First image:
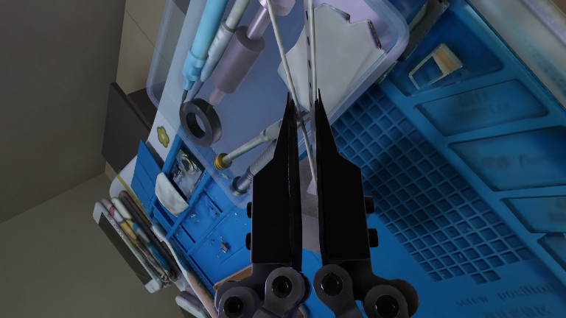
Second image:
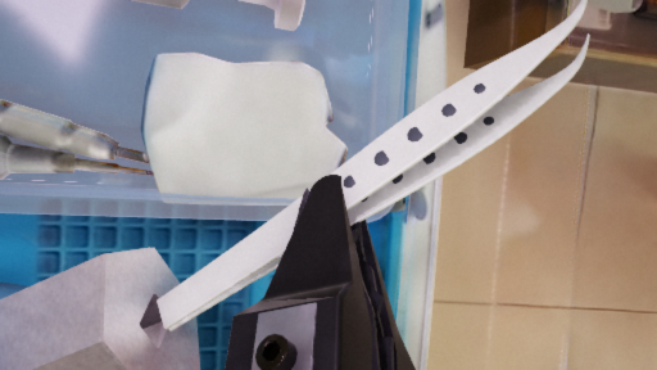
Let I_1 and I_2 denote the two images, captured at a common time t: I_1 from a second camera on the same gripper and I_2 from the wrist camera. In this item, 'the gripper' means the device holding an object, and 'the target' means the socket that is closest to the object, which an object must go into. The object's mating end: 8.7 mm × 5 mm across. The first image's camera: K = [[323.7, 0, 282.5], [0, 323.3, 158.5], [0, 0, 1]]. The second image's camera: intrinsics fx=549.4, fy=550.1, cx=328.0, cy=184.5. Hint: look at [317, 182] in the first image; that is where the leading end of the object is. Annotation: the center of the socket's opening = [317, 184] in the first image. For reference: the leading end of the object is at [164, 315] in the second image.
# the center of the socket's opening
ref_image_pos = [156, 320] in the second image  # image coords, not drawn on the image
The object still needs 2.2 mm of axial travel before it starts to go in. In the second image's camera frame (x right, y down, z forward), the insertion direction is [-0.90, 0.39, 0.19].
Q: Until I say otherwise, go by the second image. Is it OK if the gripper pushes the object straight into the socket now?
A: Not yet. Swing the object's rear end 10° toward the bottom of the picture and 5° nearer to the camera, pivoting on its leading end. Twist it 33° clockwise, as seen from its rear end. Then push it straight in.

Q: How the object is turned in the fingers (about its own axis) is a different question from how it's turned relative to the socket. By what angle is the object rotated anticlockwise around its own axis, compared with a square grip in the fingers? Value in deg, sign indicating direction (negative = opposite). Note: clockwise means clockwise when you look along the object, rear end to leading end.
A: +12

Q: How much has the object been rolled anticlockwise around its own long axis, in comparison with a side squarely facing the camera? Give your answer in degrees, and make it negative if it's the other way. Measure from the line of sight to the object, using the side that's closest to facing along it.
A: -33
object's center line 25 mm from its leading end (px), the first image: [310, 140]
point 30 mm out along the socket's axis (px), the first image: [313, 145]
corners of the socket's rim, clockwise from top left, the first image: [314, 173], [329, 177], [321, 196], [306, 192]
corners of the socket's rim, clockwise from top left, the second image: [154, 291], [172, 315], [158, 349], [138, 324]
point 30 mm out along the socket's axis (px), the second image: [278, 270]
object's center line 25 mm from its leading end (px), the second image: [259, 253]
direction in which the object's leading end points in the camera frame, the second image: [-0.83, 0.55, 0.08]
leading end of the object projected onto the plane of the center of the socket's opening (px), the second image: [155, 318]
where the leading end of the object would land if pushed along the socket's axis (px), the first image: [317, 184]
